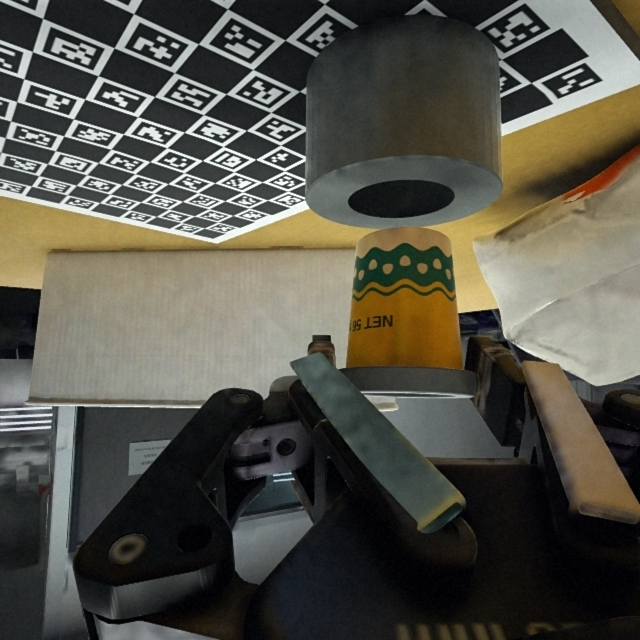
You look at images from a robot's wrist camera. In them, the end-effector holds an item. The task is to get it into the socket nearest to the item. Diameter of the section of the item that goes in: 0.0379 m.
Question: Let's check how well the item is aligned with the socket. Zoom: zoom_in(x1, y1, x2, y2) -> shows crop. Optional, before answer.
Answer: zoom_in(240, 110, 570, 440)
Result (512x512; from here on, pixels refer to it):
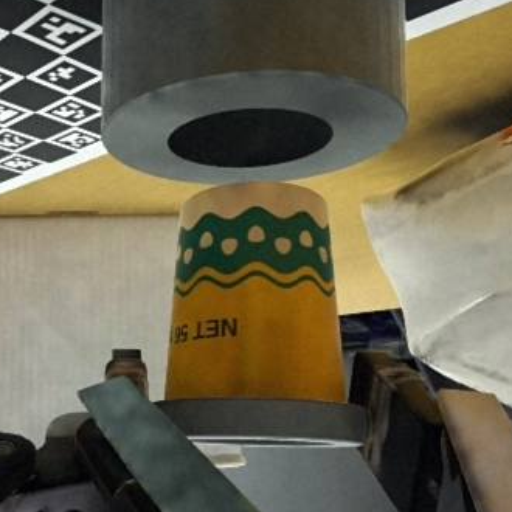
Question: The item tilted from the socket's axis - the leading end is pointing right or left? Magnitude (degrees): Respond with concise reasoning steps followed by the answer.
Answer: Leading end at (252, 209)
50 mm back along its center line: (253, 413)
If it were straight, that would be at (254, 414)
The difference has a component of 1.2 px left
At about 4.34 px/mm, that's 1.2 / 4.34 = 0.3 mm
Its back end leans asin(0.3 / 50) = 0° that way
=> 0°
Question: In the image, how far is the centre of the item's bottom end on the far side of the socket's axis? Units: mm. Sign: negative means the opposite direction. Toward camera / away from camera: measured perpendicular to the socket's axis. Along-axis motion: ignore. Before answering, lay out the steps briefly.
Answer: Leading end at (252, 209), socket at (248, 141)
Gap along the axis ≈ 15.0 mm
Pushed straight in, it lands at (252, 149)
Its miss has a component of 8.7 px away from the camera
Scale that way ≈ 1.45 px/mm
Offset = 8.7 / 1.45 = 6.0 mm
=> 6.0
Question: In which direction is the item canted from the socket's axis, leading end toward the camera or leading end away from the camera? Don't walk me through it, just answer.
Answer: away
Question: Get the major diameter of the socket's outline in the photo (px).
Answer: 166 px
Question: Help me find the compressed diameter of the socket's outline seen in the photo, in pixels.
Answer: 59 px
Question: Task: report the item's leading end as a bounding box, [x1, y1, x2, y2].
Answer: [180, 179, 327, 233]
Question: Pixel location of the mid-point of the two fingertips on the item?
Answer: (246, 384)
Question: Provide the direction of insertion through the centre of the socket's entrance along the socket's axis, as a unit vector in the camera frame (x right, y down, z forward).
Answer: [0.01, -1.00, 0.10]
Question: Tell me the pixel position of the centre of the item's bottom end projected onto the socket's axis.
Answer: (249, 202)
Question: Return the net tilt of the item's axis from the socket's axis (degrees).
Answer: 6°
